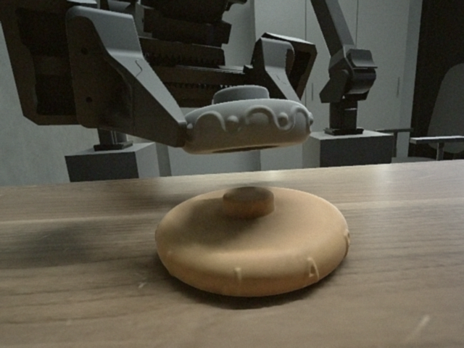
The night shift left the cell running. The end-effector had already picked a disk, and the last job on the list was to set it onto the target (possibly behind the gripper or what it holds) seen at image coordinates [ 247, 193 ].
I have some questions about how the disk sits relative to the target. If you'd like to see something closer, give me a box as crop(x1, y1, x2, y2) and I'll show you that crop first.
crop(160, 60, 340, 240)
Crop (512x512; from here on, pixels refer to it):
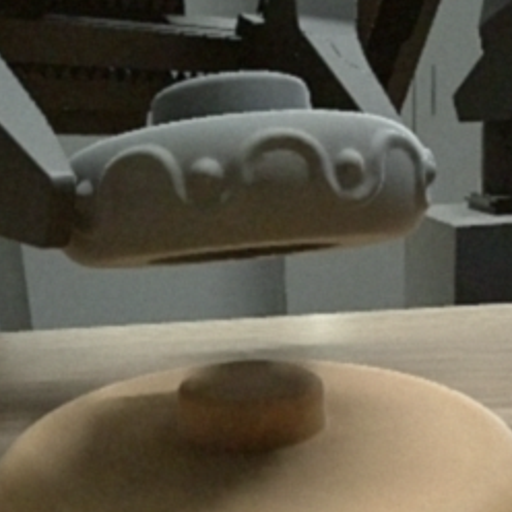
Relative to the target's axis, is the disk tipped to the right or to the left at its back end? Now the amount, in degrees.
left, 2.1 deg
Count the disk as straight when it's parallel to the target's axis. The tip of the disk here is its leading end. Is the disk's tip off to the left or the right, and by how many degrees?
The right, 2.1°
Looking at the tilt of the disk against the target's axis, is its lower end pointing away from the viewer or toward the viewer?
toward
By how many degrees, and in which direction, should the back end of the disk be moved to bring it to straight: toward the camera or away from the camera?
11.7°, toward the camera
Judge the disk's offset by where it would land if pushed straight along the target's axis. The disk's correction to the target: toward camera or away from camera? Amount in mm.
Away from camera, 4.1 mm.
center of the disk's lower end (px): (242, 254)
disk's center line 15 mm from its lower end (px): (234, 162)
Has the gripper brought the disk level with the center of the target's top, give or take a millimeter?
no
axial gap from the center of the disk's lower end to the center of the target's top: 22.8 mm
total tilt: 11.9 deg
